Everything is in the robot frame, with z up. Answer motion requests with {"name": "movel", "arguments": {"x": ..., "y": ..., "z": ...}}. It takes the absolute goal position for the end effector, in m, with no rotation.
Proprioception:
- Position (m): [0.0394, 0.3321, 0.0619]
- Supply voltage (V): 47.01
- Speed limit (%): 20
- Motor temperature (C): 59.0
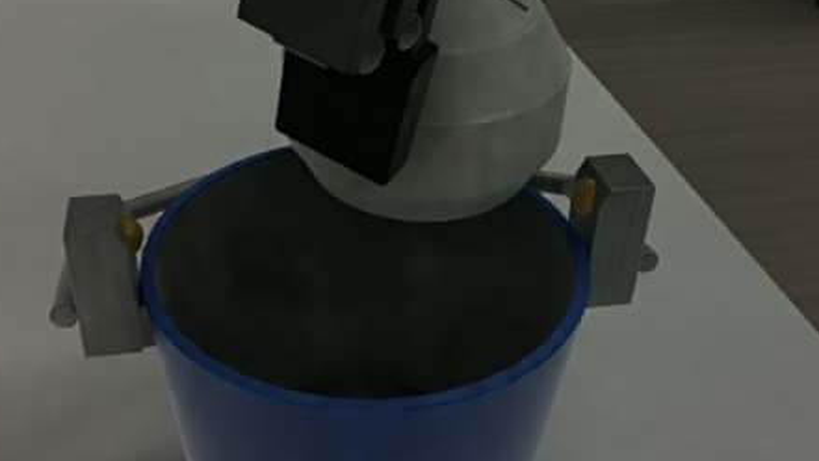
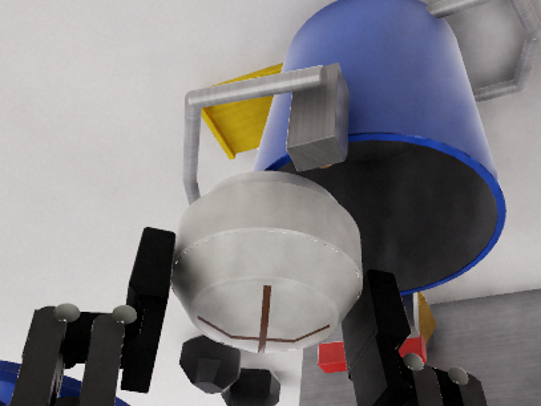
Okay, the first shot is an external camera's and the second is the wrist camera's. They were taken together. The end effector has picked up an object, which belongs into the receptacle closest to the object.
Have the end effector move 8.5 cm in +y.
{"name": "movel", "arguments": {"x": 0.0394, "y": 0.4171, "z": 0.0619}}
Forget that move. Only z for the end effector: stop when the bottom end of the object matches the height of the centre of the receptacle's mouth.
{"name": "movel", "arguments": {"x": 0.0394, "y": 0.3321, "z": 0.0605}}
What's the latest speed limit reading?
20%
